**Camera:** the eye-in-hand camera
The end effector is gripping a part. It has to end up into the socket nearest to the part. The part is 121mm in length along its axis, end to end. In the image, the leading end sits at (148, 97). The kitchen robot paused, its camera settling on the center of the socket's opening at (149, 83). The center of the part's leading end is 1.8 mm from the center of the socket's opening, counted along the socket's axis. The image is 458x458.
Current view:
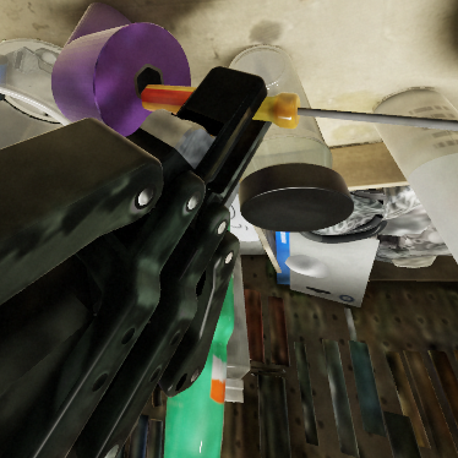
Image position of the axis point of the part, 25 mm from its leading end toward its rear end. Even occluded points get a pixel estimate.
(197, 102)
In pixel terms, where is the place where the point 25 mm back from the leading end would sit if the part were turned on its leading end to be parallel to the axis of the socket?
(188, 101)
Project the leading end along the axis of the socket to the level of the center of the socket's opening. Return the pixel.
(145, 97)
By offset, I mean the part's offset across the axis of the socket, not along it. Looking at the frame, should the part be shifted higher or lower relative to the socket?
Higher
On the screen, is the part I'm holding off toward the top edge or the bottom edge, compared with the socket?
bottom
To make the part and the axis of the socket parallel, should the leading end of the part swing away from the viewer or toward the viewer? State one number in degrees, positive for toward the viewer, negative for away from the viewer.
-14
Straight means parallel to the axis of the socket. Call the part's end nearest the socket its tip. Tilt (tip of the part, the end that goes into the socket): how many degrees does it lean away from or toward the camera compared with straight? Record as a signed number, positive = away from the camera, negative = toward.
-14°
